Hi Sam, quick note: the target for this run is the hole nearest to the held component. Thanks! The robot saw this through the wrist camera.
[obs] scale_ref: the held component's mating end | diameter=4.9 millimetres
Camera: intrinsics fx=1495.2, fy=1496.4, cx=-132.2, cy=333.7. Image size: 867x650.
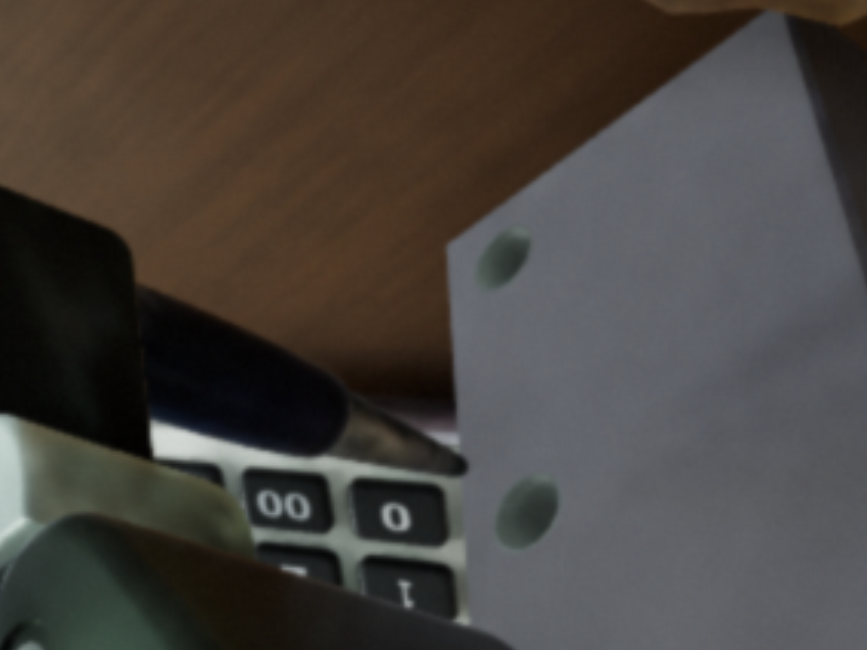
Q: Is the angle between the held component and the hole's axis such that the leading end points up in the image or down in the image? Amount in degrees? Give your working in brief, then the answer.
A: Leading end at (463, 468)
30 mm back along its center line: (208, 376)
If it were straight, that would be at (205, 328)
The difference has a component of 40.4 px down in the image
At about 11.4 px/mm, that's 40.4 / 11.4 = 3.5 mm
Its back end leans asin(3.5 / 30) = 7° that way, so its leading end points up in the image
Final answer: up, 7°
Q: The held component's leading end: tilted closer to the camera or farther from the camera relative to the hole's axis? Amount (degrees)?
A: farther, 8°
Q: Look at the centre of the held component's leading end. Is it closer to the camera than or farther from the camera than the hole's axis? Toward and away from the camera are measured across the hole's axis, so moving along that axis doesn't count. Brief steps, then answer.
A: Leading end at (463, 468), hole at (526, 512)
Gap along the axis ≈ 9.7 mm
Pushed straight in, it lands at (541, 511)
Its miss has a component of 11.9 px closer to the camera
Scale that way ≈ 6.99 px/mm
Offset = 11.9 / 6.99 = 1.7 mm
Final answer: closer
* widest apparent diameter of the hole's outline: 80 px
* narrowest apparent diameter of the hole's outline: 53 px
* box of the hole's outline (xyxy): [496, 476, 558, 549]
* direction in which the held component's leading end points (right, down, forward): [0.88, 0.30, 0.36]
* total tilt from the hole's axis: 11°
